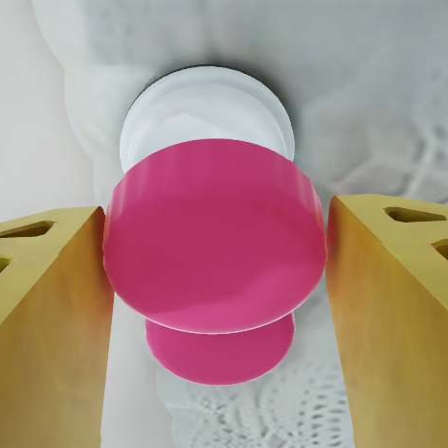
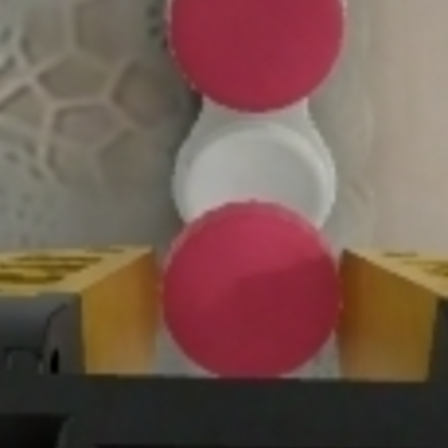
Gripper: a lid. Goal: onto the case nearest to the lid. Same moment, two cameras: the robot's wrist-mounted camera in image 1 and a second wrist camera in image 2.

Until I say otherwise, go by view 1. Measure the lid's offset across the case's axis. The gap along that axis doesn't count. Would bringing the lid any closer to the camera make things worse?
Yes

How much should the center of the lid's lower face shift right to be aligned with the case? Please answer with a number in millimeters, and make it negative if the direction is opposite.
-0.6

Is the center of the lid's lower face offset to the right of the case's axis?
Yes

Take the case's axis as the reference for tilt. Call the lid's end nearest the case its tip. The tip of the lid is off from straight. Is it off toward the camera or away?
toward

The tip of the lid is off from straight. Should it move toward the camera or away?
away
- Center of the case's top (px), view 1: (207, 170)
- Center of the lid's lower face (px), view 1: (213, 223)
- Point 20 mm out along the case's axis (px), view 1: (209, 244)
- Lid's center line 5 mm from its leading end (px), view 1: (214, 250)
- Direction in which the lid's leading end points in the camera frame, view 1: [0.01, -0.70, 0.71]
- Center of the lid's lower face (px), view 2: (250, 284)
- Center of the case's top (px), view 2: (255, 199)
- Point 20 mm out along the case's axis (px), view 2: (255, 250)
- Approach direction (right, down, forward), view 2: [-0.02, -0.48, 0.88]
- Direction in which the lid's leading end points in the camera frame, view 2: [-0.03, -0.35, 0.94]
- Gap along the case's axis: 22.1 mm
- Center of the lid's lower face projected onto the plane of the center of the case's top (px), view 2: (250, 224)
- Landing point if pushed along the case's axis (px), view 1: (210, 143)

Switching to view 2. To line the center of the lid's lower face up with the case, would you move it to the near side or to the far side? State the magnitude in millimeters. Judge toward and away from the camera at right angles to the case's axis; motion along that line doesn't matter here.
5.0 mm to the near side

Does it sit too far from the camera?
Yes.
